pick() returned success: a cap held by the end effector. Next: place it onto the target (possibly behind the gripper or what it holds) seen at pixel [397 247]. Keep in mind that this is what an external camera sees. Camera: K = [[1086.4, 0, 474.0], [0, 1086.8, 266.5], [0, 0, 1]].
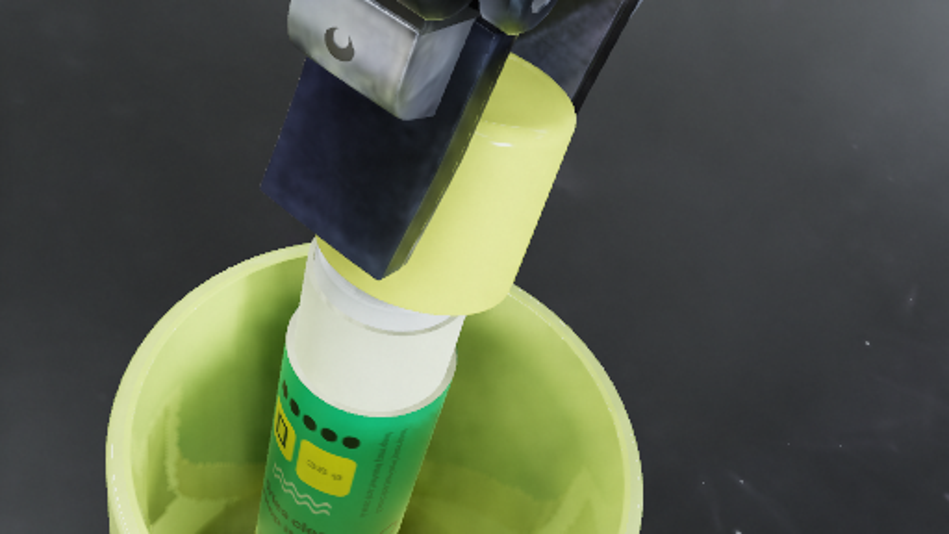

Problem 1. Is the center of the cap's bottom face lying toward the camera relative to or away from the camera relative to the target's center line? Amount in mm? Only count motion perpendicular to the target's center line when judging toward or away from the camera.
Toward, 4.8 mm

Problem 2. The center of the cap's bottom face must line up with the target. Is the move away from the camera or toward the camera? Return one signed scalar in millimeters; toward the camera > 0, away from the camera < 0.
-4.8

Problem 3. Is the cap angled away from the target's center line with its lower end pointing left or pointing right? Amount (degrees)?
Left, 3 degrees

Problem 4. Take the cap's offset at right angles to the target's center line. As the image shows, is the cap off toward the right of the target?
Yes

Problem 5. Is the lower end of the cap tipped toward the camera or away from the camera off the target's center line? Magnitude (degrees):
Toward, 14 degrees
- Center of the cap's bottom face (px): [415, 251]
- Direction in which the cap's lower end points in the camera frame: [-0.31, 0.79, 0.52]
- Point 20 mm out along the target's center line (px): [421, 153]
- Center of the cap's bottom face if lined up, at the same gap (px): [403, 225]
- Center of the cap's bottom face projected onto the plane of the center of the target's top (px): [409, 273]
